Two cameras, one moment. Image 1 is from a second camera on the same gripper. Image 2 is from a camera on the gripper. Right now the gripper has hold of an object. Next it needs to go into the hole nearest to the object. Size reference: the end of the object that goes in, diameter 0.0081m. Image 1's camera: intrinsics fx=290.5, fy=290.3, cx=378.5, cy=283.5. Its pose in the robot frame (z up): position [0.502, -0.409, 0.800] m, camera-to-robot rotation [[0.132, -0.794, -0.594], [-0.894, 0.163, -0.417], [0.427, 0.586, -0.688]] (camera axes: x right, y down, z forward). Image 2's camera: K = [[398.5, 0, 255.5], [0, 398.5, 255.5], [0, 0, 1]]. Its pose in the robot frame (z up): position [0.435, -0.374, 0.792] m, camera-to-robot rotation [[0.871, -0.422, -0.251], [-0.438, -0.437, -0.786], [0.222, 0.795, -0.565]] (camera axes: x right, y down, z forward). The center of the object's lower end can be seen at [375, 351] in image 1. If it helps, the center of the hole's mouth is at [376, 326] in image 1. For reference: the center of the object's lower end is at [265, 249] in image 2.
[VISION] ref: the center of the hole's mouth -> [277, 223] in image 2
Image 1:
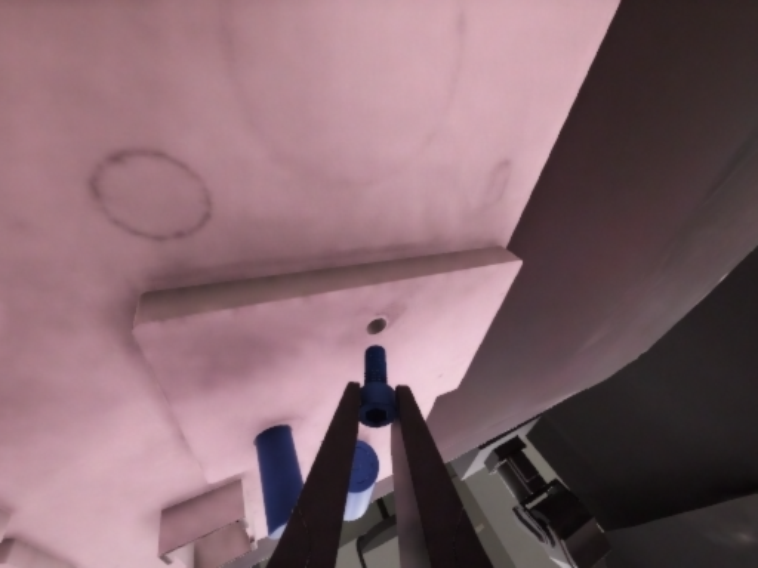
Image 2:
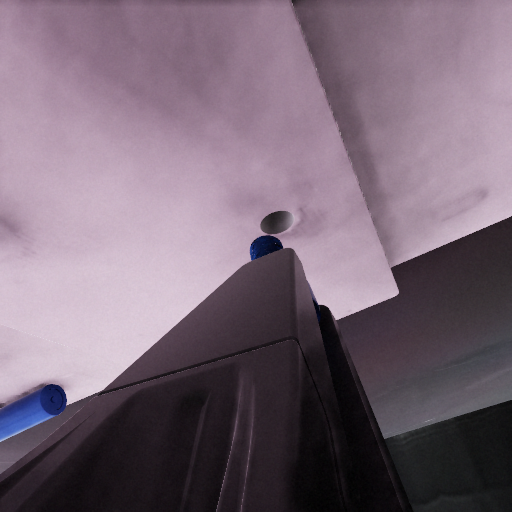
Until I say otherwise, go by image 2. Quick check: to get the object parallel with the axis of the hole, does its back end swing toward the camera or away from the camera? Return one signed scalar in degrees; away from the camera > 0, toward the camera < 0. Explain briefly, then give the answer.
If it were straight, the object would be seen about 55° from end-on
It's seen about 29° from end-on
Its back end leans 55 - 29 = 26° toward the camera, so its leading end points away from the camera
Answer: 26
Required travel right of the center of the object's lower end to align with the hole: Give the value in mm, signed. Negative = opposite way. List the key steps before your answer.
Leading end at [265, 249], hole at [277, 223]
Gap along the axis ≈ 9.0 mm
Pushed straight in, it lands at [257, 221]
Its miss has a component of 18.3 px left
Scale that way ≈ 3.86 px/mm
Offset = 18.3 / 3.86 = 4.7 mm
Answer: 4.7
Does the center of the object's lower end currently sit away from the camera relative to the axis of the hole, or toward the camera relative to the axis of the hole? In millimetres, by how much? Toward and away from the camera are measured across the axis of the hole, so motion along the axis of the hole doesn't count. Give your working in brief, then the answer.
Image 2: leading end at [265, 249], hole at [277, 223]
Image 1: leading end at [375, 351], hole at [376, 326]
Let g be the gap along the axis, d the offset away from image 2's camera, and s the offset to the right in image 2
s ≈ -4.7 mm
In image 2 it looks 5.0 mm out along the axis: 0.79 g + 0.62 d + 0.02 s = 5.0
In image 1 it looks -5.6 mm across the axis (right is positive): 0.74 d + 0.67 s = -5.6
Solving: g = 9.0 mm, d = -3.3 mm
Answer: 3.3 mm toward
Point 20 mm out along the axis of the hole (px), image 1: [399, 364]
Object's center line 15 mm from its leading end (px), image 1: [375, 382]
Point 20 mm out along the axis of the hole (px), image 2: [299, 287]
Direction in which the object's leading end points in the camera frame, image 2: [-0.12, -0.48, 0.87]
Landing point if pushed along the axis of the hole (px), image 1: [366, 335]
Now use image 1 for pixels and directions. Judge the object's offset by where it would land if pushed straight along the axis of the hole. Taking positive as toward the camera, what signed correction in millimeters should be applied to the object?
+1.4 mm
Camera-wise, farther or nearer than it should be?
Farther
